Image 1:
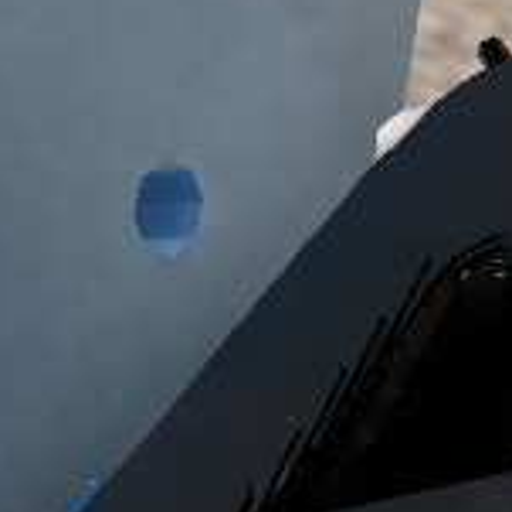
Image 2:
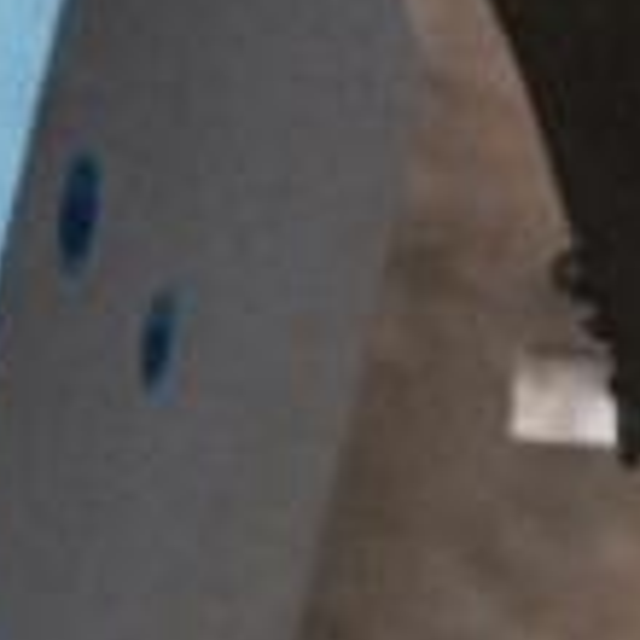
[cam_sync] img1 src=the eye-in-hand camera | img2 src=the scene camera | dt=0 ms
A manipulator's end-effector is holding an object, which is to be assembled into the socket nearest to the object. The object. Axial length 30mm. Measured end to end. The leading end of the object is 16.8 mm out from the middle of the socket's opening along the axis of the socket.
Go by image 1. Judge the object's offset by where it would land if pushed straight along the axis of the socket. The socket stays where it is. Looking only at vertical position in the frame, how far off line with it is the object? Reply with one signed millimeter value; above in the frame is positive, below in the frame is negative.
+2.1 mm

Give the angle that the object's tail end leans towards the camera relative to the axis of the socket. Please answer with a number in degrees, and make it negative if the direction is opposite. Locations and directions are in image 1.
5.9

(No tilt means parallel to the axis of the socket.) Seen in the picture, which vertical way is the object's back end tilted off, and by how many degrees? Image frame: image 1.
Up, 6.0°

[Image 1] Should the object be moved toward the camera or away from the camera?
away from the camera
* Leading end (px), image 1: (400, 157)
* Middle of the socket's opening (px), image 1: (169, 208)
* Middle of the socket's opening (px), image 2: (158, 336)
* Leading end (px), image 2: (513, 388)
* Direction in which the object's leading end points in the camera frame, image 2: [-0.99, -0.10, 0.08]
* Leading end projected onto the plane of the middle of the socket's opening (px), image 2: (171, 321)
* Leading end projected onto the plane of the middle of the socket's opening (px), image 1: (161, 171)
